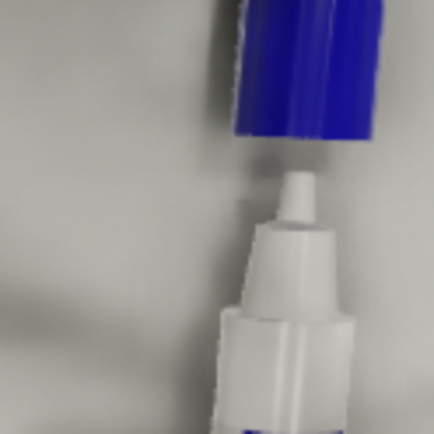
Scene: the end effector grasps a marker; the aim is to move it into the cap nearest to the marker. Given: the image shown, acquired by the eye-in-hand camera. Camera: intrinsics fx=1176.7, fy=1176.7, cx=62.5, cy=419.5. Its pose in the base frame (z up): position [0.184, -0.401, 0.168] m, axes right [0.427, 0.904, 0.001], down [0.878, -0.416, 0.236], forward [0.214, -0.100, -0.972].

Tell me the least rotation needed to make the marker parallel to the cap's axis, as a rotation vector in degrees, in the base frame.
[0, 1, 0]
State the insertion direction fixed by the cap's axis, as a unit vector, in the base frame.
[-0.88, 0.47, 0.00]
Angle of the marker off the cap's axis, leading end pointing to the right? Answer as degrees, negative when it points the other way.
0
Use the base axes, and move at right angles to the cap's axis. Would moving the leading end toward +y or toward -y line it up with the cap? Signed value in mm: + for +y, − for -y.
0.2
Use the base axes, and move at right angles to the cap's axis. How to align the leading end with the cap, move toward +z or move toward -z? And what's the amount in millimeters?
Can't tell exactly from this view: probably between 6.0 mm -z and 4.0 mm +z. A closer look or another angle would help.
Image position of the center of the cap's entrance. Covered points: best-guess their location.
(301,138)
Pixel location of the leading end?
(300,172)
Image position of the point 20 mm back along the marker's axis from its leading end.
(286,325)
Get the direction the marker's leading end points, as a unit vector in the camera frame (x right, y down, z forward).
[0.04, -0.97, -0.22]
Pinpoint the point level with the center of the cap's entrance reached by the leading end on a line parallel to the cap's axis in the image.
(303,138)
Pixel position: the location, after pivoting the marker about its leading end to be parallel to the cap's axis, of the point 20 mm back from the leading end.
(285,325)
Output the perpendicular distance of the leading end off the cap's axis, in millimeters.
2.5
